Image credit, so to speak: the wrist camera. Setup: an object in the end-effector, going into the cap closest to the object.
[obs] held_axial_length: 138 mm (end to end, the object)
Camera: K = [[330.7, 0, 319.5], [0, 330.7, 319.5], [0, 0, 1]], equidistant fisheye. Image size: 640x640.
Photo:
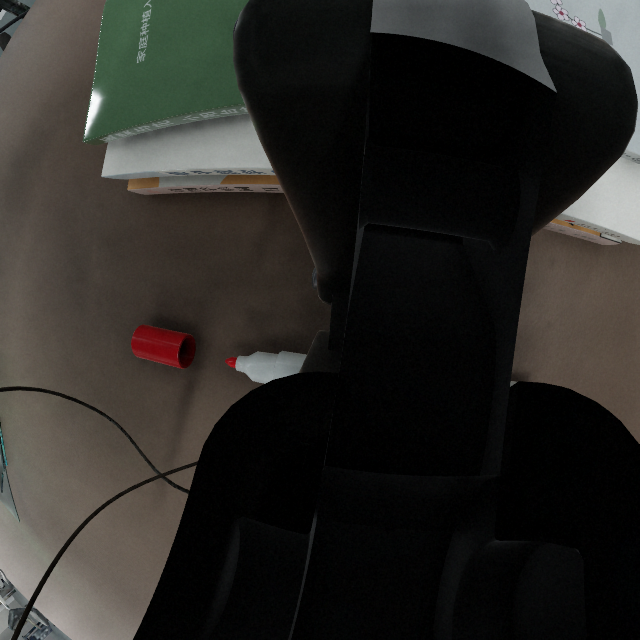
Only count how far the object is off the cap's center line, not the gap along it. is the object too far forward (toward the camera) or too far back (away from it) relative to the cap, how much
too far forward, 4 mm
